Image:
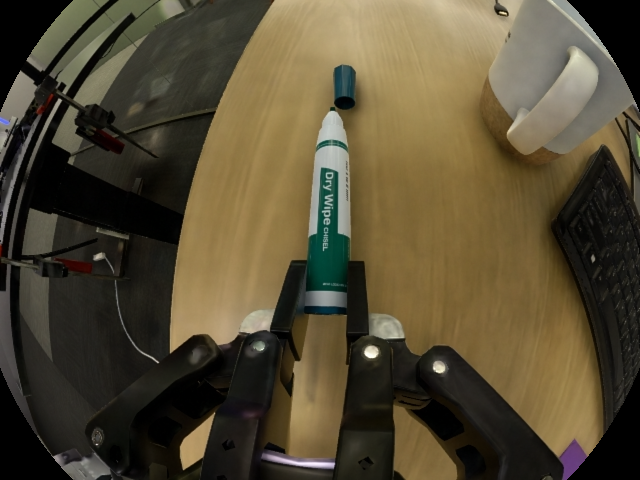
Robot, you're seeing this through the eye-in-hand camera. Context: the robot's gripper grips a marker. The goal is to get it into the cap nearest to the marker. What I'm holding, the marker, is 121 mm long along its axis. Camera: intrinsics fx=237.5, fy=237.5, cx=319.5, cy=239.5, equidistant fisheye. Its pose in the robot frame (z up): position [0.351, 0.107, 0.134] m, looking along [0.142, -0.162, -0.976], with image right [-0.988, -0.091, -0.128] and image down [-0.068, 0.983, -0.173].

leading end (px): (333, 108)
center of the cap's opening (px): (344, 103)
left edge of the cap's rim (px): (335, 102)
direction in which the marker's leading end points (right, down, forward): [0.05, -0.94, 0.33]
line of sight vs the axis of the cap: 46.5°
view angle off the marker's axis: 38.8°
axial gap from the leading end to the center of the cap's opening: 11.5 mm
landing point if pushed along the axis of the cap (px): (333, 96)
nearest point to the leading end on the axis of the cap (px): (344, 115)
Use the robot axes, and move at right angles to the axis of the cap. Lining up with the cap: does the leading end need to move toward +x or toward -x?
-x
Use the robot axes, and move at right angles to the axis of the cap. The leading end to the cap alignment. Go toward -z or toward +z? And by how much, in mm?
-z, 7.3 mm
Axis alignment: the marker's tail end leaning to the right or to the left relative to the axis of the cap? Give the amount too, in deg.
right, 0.7°
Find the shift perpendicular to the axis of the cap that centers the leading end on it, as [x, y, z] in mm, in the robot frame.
[-7.0, -0.2, -7.3]
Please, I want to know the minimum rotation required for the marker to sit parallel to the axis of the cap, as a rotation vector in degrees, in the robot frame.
[-9, 0, -1]
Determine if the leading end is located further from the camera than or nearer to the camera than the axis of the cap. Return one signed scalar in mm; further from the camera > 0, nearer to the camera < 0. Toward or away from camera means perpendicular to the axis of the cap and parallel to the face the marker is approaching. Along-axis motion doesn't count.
-6.7
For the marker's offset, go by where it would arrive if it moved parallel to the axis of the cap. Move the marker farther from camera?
Yes
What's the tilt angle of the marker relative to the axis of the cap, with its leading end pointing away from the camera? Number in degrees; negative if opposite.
9.1
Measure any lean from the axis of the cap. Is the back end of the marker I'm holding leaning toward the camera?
Yes.
